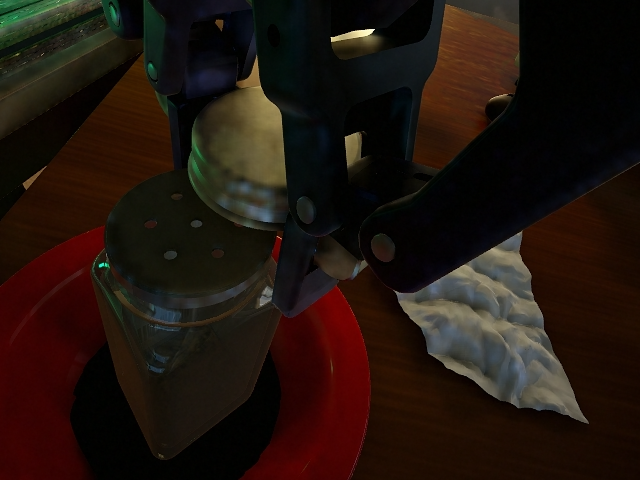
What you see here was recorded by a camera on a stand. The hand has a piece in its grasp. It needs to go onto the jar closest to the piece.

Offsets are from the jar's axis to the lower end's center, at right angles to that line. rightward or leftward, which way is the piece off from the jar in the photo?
rightward
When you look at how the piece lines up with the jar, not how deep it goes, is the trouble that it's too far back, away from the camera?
Yes
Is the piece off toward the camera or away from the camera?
away from the camera
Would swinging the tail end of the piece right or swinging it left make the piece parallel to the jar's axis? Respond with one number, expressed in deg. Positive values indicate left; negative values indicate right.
-1
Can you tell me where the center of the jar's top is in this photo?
(197, 222)
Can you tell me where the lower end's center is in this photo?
(274, 167)
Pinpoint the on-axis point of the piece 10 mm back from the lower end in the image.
(279, 137)
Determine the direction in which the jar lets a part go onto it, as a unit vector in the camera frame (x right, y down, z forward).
[-0.22, 0.65, 0.73]
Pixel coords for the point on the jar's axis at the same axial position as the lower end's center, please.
(197, 206)
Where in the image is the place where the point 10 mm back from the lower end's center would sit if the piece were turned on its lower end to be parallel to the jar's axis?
(279, 137)
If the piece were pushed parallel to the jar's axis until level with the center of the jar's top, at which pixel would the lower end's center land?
(271, 183)
